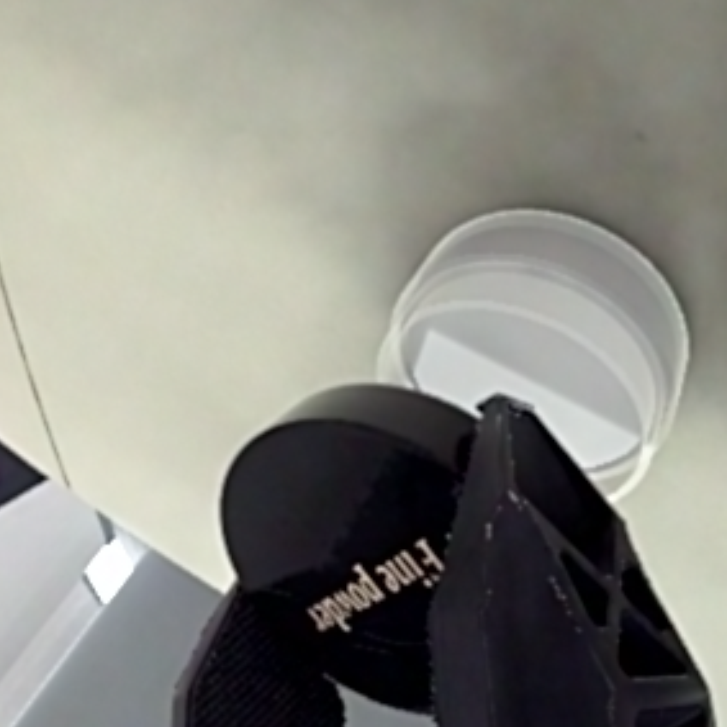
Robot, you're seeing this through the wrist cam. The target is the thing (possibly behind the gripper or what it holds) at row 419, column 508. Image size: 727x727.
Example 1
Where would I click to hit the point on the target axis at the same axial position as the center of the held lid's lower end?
[444, 548]
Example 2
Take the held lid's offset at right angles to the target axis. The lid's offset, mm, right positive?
-5.1 mm
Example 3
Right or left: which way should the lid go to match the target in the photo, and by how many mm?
Right, 5.1 mm
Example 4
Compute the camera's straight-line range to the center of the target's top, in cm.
11.8 cm
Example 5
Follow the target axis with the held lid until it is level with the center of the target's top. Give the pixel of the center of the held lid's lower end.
[474, 417]
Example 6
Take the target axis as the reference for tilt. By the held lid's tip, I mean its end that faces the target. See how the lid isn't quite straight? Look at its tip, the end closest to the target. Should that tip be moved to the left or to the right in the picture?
Left
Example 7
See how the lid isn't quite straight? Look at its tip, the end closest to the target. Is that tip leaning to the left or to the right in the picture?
Right
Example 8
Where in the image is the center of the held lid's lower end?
[407, 542]
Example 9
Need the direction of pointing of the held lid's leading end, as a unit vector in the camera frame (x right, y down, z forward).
[0.48, -0.37, 0.79]
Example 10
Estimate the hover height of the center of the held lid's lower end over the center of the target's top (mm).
26.3
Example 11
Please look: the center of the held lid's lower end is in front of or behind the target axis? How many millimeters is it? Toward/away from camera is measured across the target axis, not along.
3.5 mm behind
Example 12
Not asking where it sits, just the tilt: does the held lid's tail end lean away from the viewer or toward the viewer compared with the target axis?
toward
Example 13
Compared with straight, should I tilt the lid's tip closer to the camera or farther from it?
Closer to the camera.
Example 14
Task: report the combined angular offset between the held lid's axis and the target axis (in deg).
18
